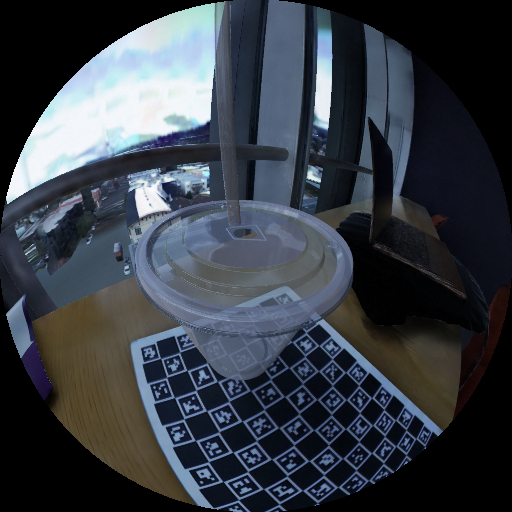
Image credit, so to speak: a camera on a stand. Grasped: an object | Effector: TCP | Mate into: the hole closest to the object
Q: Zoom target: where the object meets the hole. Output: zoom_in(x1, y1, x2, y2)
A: zoom_in(170, 140, 280, 250)
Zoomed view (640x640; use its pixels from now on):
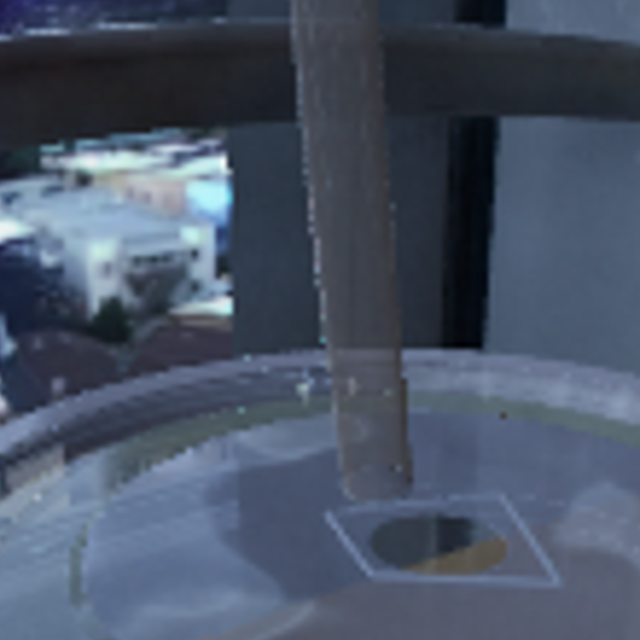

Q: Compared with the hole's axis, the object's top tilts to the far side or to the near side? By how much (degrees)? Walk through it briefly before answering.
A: If it were straight, the object would be seen about 66° from end-on
It's seen about 58° from end-on
Its top leans 66 - 58 = 8° to the near side, so its lower end points to the far side
=> near side, 8°

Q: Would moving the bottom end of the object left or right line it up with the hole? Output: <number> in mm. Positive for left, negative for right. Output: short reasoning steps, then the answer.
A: Lower end at [378, 485], hole at [457, 534]
Gap along the axis ≈ 1.7 mm
Pushed straight in, it lands at [378, 503]
Its miss has a component of 80.3 px left
Scale that way ≈ 12.22 px/mm
Offset = 80.3 / 12.22 = 6.6 mm
=> -6.6

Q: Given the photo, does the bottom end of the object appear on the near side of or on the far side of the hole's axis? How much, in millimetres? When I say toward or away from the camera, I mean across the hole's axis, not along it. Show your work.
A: Lower end at [378, 485], hole at [457, 534]
Gap along the axis ≈ 1.7 mm
Pushed straight in, it lands at [378, 503]
Its miss has a component of 29.3 px to the far side
Scale that way ≈ 5.24 px/mm
Offset = 29.3 / 5.24 = 5.6 mm
=> far side, 5.6 mm

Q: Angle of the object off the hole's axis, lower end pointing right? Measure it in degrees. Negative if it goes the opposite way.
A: +5

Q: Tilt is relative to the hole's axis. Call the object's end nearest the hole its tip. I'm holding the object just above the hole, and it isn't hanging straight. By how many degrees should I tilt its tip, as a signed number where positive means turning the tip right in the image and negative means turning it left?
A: -5°

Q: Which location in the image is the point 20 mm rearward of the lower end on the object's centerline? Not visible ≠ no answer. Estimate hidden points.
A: [355, 258]

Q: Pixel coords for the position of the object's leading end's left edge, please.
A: [342, 487]

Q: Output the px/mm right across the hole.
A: 12.6

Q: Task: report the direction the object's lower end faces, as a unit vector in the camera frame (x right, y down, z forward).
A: [0.02, 0.73, 0.68]

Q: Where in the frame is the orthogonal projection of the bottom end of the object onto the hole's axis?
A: [458, 514]

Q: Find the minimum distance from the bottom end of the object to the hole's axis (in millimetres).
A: 8.6 mm
